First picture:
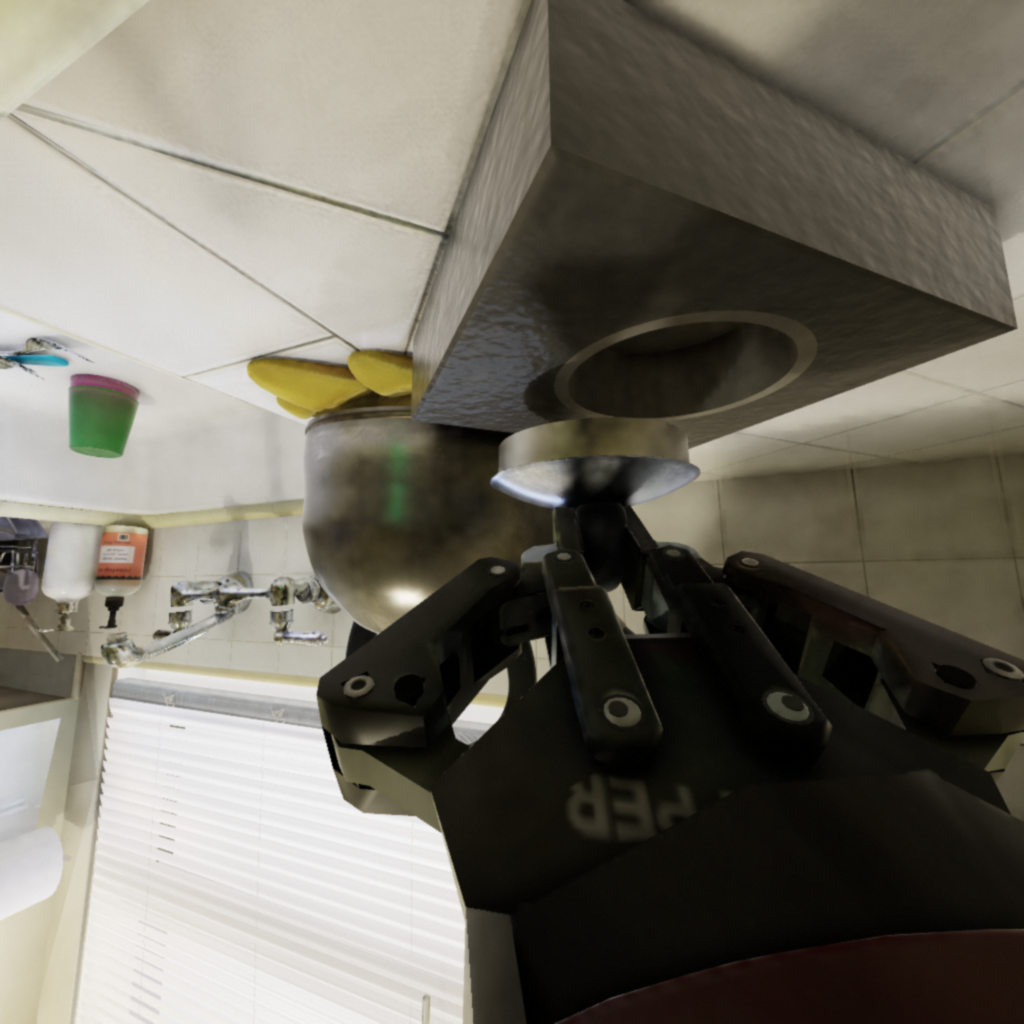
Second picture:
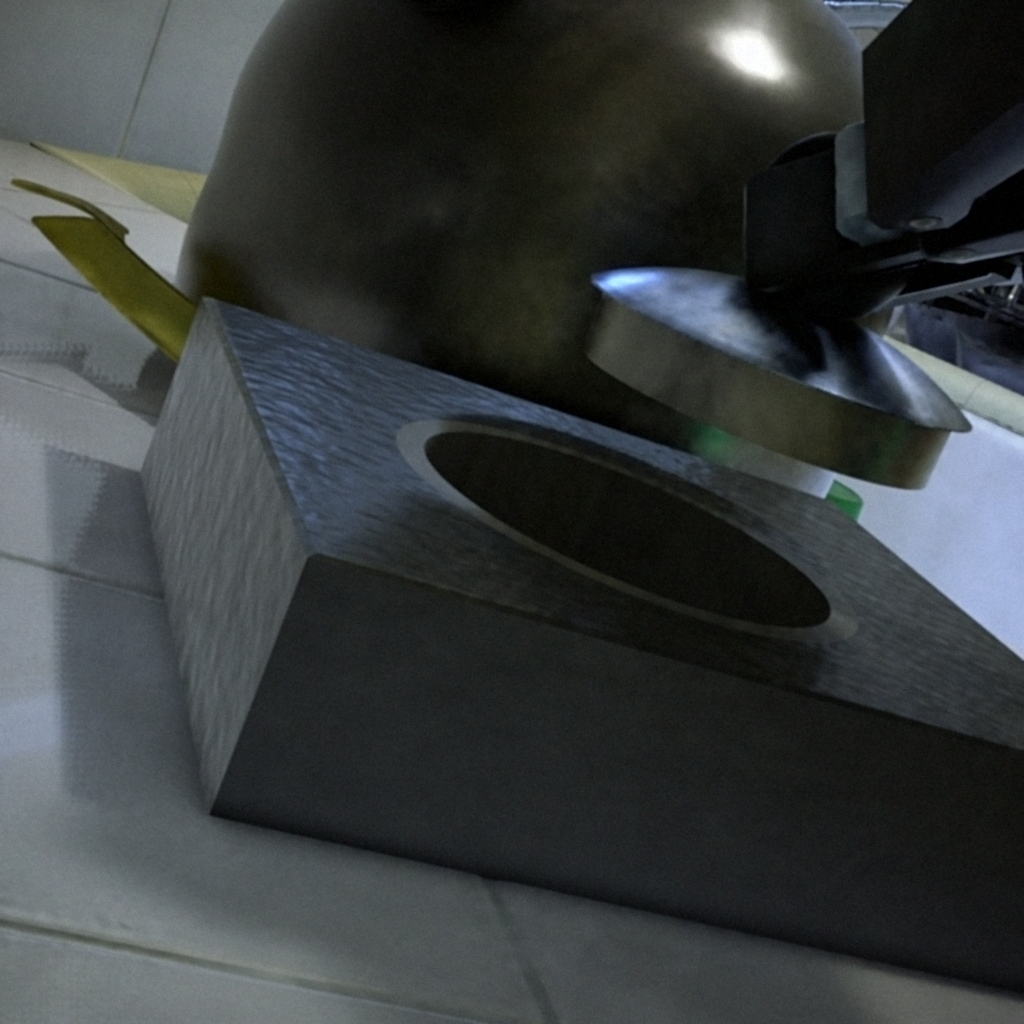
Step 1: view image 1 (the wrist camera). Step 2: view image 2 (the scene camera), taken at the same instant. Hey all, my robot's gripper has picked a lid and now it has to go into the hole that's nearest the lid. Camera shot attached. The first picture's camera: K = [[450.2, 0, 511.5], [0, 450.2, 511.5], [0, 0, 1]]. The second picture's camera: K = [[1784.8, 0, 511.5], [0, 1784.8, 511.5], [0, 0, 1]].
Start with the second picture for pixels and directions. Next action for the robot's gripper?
Move the lid 12.7 mm to the left and 28.0 mm nearer to the camera. Then guide it straight in.
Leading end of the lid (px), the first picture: (589, 448)
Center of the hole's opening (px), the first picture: (673, 381)
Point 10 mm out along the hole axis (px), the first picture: (675, 407)
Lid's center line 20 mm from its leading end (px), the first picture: (591, 501)
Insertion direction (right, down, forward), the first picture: [0.00, -0.99, 0.15]
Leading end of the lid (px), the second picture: (753, 413)
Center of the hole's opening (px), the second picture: (628, 523)
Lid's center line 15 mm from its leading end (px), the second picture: (785, 338)
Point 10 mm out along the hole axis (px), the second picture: (650, 471)
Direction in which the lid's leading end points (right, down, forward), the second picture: [-0.35, 0.91, 0.23]
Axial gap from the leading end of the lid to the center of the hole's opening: 22.1 mm
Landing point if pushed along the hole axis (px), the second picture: (706, 520)
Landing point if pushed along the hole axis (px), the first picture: (588, 391)
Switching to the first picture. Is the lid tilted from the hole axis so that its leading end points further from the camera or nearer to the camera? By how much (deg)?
1° nearer
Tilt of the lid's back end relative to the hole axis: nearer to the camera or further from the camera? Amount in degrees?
1° further
